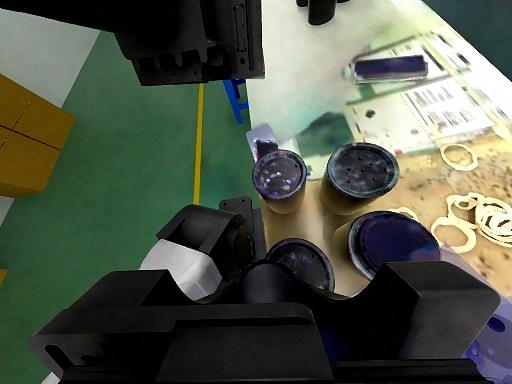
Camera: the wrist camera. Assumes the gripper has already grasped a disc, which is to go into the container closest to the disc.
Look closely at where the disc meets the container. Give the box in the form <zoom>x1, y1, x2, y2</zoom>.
<zoom>170, 214, 340, 384</zoom>
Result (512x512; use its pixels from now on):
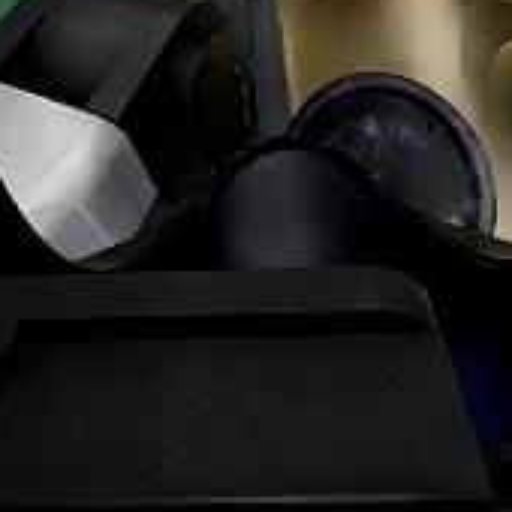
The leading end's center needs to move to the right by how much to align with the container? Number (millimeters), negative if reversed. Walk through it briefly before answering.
Leading end at (294, 233), container at (380, 182)
Gap along the axis ≈ 10.0 mm
Pushed straight in, it lands at (300, 225)
Its miss has a component of 82.4 px to the left
Scale that way ≈ 2.96 px/mm
Offset = 82.4 / 2.96 = 27.8 mm
Final answer: 27.8
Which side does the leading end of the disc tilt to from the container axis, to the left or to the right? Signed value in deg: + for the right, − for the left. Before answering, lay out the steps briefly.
Leading end at (294, 233)
10 mm back along its center line: (296, 241)
If it were straight, that would be at (288, 241)
The difference has a component of 7.3 px to the right
At about 3.25 px/mm, that's 7.3 / 3.25 = 2.2 mm
Its tail end leans asin(2.2 / 10) = 13° that way, so its leading end points to the left
Final answer: -13
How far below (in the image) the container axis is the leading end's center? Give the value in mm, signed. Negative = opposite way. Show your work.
Leading end at (294, 233), container at (380, 182)
Gap along the axis ≈ 10.0 mm
Pushed straight in, it lands at (300, 225)
Its miss has a component of 47.7 px toward the bottom of the picture
Scale that way ≈ 3.35 px/mm
Offset = 47.7 / 3.35 = 14.2 mm
Final answer: 14.2
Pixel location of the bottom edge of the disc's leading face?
(297, 347)
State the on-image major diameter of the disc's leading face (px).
212 px
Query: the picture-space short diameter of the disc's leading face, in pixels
180 px
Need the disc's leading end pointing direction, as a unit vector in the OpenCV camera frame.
[0.04, 0.37, 0.93]
